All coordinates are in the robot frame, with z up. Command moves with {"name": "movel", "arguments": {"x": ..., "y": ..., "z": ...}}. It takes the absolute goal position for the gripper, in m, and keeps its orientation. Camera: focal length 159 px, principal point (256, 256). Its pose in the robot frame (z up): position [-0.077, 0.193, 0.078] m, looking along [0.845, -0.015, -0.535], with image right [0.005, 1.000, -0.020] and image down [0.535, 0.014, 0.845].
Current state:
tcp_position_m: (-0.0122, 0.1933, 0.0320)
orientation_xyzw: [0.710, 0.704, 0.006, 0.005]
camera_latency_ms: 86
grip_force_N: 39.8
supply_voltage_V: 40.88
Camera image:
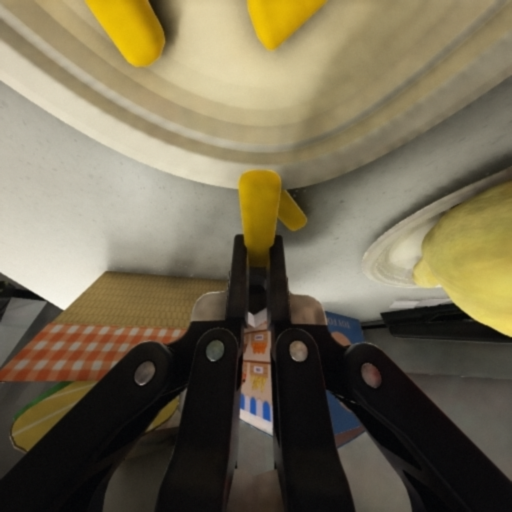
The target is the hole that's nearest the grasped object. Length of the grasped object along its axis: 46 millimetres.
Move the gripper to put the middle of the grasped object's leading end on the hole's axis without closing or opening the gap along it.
{"name": "movel", "arguments": {"x": -0.0122, "y": 0.1906, "z": 0.0401}}
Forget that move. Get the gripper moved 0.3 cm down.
{"name": "movel", "arguments": {"x": -0.0122, "y": 0.1933, "z": 0.0290}}
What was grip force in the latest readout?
39.8 N
